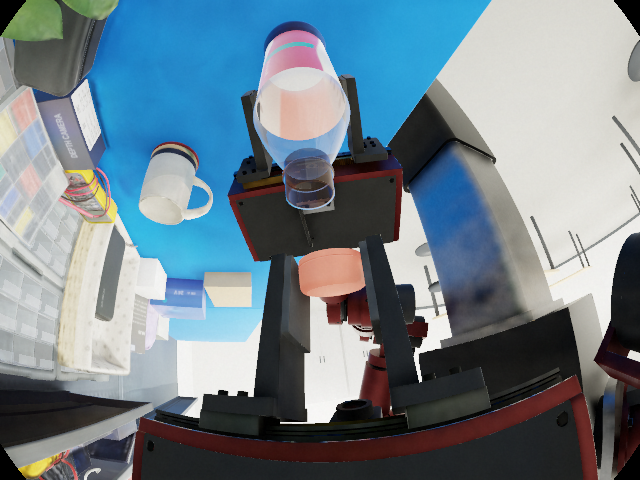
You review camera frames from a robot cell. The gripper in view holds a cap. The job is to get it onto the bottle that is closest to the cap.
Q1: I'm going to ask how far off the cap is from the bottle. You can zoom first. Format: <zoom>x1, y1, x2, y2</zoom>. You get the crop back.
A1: <zoom>230, 160, 400, 330</zoom>
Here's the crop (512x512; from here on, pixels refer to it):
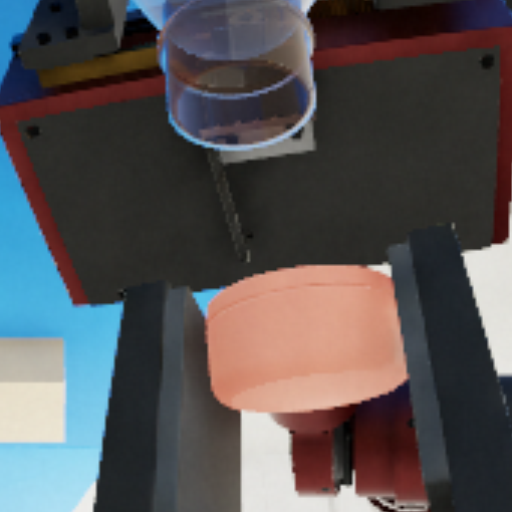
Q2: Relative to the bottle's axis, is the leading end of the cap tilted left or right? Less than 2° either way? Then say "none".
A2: none
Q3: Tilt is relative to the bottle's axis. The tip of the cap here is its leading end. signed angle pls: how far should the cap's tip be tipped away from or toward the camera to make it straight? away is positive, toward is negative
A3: +4°
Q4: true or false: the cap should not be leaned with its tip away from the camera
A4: false
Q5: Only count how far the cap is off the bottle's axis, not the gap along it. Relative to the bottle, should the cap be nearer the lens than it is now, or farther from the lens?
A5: Nearer
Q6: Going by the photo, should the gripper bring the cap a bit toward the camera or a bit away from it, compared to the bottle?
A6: A bit toward the camera, 4 mm.
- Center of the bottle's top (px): (242, 107)
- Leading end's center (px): (302, 299)
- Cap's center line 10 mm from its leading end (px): (310, 361)
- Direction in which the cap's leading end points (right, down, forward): [-0.11, -0.91, 0.40]
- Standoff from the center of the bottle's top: 34 mm
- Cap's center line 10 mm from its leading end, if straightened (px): (310, 360)
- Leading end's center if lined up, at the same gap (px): (265, 293)
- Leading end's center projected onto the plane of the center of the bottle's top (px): (275, 118)
